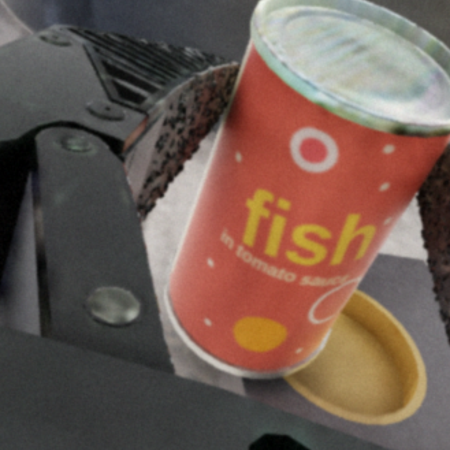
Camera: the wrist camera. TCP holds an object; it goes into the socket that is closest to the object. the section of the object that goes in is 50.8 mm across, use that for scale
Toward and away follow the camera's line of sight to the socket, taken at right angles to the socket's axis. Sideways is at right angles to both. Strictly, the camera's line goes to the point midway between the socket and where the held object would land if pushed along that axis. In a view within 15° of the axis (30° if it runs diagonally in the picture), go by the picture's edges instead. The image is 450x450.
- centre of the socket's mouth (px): (340, 339)
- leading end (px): (249, 295)
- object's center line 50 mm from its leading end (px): (307, 174)
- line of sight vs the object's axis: 40°
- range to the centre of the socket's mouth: 19.6 cm
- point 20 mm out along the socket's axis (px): (367, 290)
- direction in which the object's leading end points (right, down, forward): [-0.31, 0.78, 0.54]
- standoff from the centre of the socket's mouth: 6.8 mm
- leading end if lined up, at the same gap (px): (349, 323)
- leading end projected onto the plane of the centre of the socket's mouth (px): (241, 312)
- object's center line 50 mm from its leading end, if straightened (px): (314, 154)
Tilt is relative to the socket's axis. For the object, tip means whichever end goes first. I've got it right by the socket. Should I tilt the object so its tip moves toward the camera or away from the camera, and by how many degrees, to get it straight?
Tip toward the camera, 12°
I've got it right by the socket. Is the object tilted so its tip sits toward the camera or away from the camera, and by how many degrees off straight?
Tip away from the camera, 12°
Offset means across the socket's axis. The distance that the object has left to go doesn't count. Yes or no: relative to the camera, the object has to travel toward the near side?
No
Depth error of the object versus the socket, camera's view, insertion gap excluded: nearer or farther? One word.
nearer
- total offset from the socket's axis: 32.5 mm
